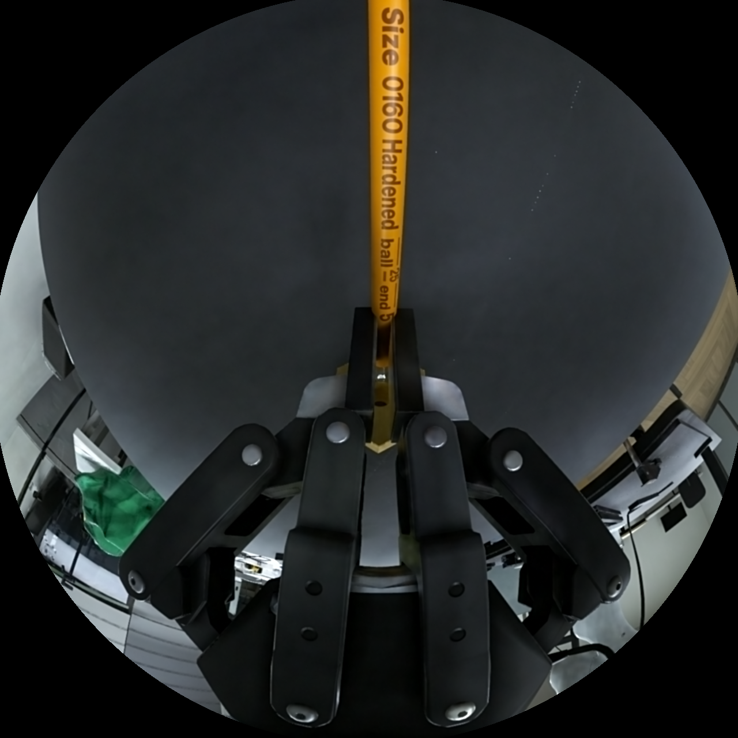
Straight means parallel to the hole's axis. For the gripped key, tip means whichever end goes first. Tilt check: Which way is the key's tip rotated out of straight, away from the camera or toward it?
The tip is rotated 14° toward the camera.
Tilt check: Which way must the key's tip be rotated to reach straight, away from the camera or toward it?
The tip must be rotated 14° away from the camera.
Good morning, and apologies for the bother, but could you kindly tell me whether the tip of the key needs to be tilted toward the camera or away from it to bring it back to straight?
Away
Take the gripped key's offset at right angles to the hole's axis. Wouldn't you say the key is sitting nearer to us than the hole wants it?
No
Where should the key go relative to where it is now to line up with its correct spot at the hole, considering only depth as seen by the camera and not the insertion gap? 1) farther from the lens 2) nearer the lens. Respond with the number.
2
